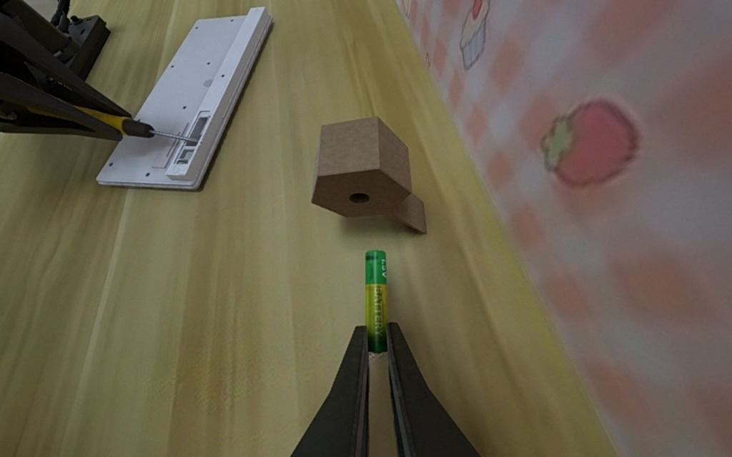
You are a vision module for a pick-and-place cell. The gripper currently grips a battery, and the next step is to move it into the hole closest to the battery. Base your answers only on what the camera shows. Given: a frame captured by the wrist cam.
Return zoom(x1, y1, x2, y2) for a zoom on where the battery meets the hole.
zoom(280, 130, 450, 300)
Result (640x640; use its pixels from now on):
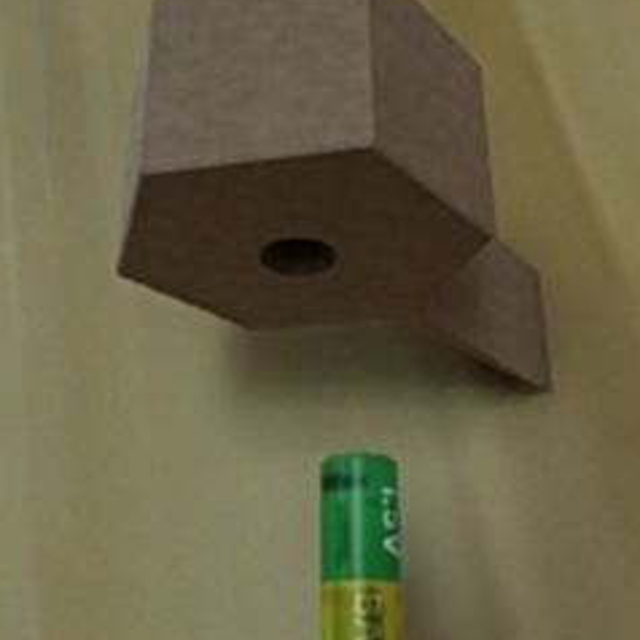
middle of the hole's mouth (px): [298, 257]
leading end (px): [358, 460]
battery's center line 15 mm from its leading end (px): [360, 576]
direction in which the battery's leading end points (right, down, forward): [0.00, -0.94, 0.34]
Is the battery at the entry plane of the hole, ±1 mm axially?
no
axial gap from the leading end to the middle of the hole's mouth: 29.8 mm
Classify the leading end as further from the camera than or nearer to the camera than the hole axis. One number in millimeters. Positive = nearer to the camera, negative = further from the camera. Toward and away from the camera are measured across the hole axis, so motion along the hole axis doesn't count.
-1.7
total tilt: 1 deg
